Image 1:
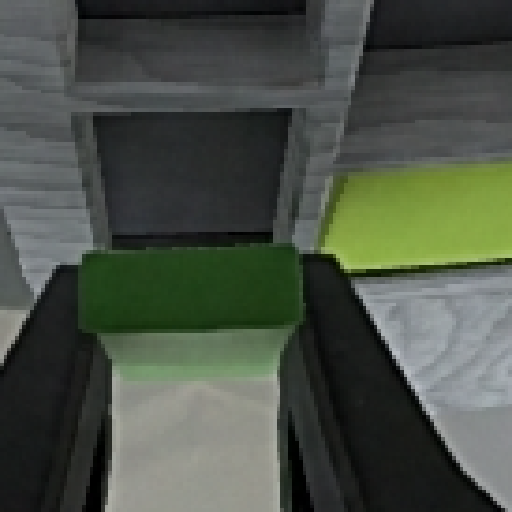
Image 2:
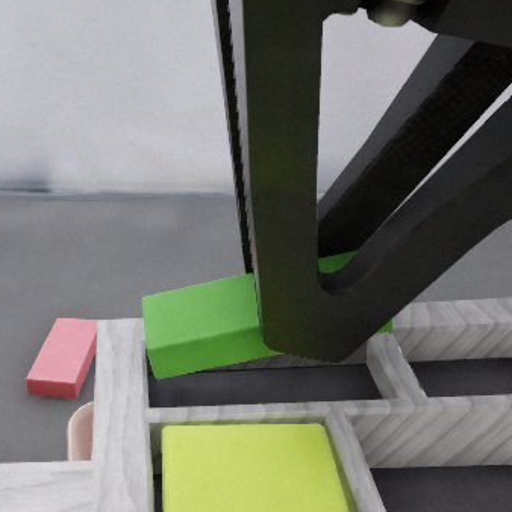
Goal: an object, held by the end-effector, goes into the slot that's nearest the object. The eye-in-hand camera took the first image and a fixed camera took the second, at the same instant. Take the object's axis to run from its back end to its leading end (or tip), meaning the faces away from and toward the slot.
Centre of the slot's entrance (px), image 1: (194, 219)
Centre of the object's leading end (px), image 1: (193, 291)
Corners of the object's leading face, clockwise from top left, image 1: (79, 249), (299, 240), (272, 318), (119, 324)
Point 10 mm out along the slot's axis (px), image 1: (196, 302)
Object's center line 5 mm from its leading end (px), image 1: (195, 336)
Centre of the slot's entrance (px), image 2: (261, 367)
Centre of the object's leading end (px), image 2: (262, 329)
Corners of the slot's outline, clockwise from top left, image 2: (143, 341), (369, 331), (402, 397), (145, 406)
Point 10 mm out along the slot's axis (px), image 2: (261, 324)
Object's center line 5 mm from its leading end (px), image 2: (257, 307)
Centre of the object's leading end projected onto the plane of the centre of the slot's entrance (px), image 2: (262, 366)
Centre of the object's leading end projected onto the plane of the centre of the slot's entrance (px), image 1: (191, 218)
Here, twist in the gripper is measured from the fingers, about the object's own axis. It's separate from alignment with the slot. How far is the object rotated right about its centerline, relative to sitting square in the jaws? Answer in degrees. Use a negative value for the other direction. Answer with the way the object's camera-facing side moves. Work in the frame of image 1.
-2
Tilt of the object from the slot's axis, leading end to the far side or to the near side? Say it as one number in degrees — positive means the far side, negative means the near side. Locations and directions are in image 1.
-10
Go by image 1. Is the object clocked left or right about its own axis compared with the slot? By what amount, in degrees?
Left, 2°
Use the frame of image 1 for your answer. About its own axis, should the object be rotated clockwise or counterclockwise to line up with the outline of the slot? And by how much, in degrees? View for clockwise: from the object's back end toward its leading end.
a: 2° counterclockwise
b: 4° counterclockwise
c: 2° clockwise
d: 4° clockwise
c
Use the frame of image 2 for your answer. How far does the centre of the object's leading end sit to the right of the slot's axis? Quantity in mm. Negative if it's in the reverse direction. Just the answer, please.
0.0
